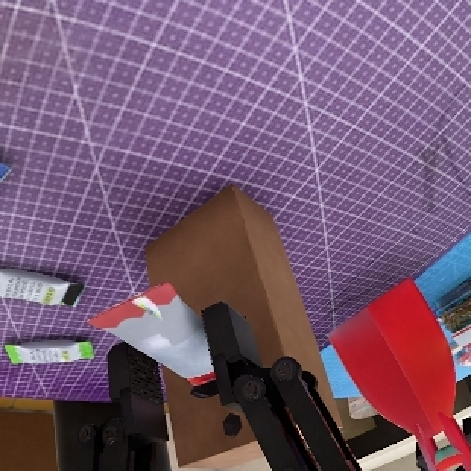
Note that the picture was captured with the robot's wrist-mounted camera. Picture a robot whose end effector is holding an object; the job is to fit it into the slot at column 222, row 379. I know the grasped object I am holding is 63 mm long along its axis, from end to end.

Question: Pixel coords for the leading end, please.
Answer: x=226, y=374
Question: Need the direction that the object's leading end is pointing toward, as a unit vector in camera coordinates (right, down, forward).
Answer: [0.47, 0.47, 0.75]
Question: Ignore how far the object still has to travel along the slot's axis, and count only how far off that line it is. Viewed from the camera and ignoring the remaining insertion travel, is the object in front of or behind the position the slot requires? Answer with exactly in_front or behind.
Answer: in_front
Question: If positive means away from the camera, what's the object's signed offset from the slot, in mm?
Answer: -7.3 mm
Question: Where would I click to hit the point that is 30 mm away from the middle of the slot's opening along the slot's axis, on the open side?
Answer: x=169, y=365
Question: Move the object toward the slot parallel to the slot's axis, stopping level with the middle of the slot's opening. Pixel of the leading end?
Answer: x=237, y=377
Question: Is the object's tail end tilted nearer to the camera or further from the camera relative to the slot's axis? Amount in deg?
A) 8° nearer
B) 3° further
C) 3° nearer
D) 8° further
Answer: A
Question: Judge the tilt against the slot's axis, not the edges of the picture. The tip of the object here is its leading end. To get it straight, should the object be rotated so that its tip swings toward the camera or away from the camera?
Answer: Toward the camera
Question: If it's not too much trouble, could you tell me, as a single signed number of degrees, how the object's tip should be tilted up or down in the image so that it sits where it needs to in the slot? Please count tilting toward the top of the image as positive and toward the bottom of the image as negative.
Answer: +10°
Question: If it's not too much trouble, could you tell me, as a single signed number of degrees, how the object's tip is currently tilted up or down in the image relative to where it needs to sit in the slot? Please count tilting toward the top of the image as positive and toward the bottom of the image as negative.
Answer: -10°
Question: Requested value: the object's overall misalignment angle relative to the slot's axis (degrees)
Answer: 13
